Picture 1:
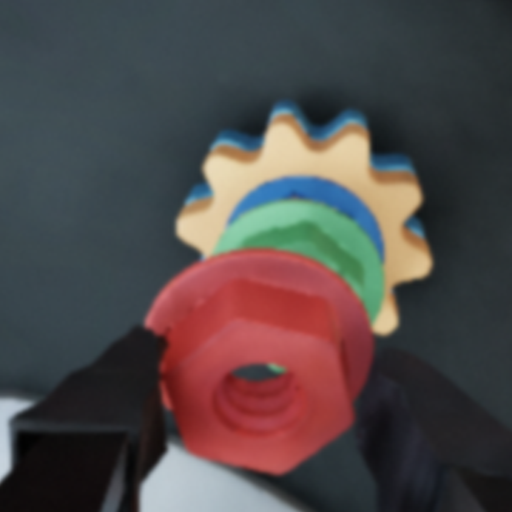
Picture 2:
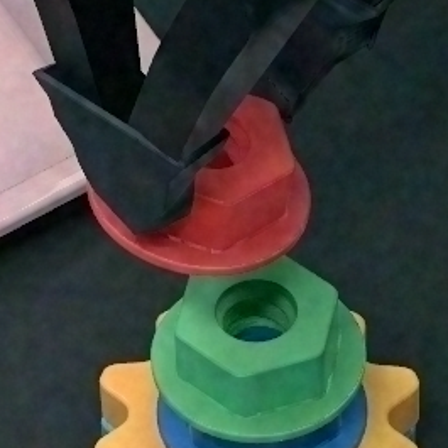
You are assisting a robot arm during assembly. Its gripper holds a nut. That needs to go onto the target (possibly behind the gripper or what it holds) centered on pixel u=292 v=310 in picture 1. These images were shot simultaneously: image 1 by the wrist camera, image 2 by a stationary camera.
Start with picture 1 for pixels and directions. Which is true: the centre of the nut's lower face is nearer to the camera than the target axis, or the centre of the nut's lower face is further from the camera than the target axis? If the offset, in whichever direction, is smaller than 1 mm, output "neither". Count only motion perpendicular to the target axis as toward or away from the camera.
Nearer
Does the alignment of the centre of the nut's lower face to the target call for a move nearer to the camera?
No
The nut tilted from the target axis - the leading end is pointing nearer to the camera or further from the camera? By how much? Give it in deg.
Nearer, 7°
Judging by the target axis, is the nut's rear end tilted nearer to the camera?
No
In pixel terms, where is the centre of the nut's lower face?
[257, 345]
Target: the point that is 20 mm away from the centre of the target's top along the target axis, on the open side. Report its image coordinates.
[286, 368]
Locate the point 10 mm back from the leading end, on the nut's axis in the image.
[259, 389]
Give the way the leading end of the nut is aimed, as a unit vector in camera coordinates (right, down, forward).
[0.01, -0.40, 0.92]
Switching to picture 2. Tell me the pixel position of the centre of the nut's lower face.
[197, 195]
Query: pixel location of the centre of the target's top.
[257, 309]
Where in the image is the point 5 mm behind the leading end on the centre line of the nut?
[202, 173]
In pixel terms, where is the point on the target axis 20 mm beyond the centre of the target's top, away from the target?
[254, 224]
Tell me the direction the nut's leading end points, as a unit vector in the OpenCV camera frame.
[-0.08, 0.71, 0.70]
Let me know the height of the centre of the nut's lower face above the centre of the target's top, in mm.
26.3 mm
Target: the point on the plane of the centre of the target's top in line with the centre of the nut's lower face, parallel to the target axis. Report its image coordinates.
[202, 308]
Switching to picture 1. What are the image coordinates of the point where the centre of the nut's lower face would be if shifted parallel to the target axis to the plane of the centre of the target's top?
[270, 271]
